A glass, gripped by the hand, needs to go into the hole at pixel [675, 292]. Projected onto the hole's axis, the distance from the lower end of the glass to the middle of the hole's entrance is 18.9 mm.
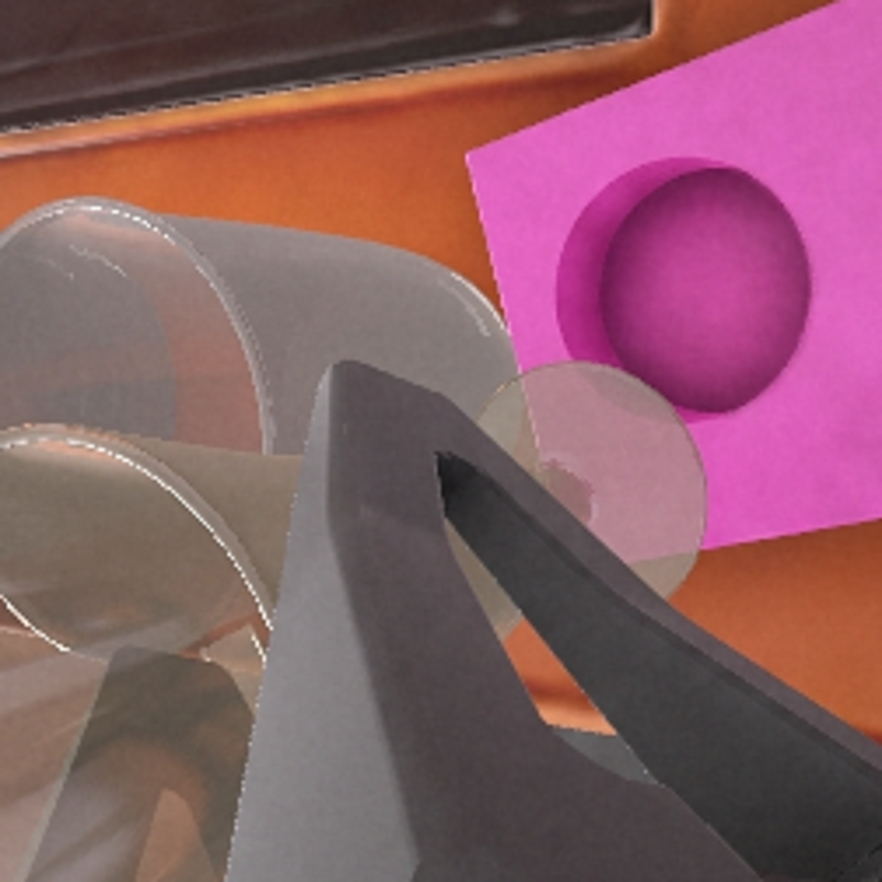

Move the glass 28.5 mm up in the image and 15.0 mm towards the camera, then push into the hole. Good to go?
Yes. It's already straight, so go ahead.
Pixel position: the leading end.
(579, 494)
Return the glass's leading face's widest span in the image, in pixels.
269
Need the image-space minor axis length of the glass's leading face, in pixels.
243
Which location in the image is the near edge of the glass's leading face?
(708, 474)
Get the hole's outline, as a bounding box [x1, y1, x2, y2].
[555, 157, 811, 423]
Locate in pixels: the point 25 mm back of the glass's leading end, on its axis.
(505, 521)
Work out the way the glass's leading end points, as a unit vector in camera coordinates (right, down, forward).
[0.52, -0.12, 0.85]
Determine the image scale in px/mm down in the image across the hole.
6.2
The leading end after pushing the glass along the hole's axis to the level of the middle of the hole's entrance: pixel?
(624, 478)
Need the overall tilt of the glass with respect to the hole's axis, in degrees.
0
